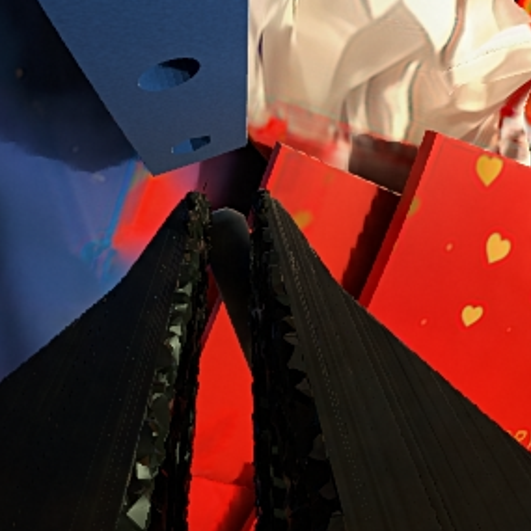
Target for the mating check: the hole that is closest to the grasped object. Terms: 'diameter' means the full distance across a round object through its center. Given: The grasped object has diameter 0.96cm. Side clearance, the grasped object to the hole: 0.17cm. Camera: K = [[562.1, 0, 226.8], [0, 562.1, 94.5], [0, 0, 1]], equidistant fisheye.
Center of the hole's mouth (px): (169, 74)
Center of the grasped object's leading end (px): (216, 212)
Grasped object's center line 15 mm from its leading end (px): (242, 283)
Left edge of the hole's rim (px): (138, 85)
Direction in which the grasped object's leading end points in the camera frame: [-0.34, -0.94, 0.09]
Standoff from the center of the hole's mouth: 28.3 mm
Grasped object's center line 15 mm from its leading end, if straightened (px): (242, 285)
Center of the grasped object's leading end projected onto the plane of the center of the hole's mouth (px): (171, 83)
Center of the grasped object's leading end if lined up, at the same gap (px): (215, 208)
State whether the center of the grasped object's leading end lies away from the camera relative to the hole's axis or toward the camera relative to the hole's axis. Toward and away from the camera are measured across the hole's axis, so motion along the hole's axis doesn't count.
Away
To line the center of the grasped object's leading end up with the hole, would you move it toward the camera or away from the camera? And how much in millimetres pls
Toward, 4.3 mm
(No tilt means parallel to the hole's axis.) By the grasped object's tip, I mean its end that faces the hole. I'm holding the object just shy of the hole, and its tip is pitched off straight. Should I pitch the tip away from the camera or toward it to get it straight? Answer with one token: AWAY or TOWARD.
AWAY
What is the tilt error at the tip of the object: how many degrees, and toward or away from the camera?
15° toward the camera
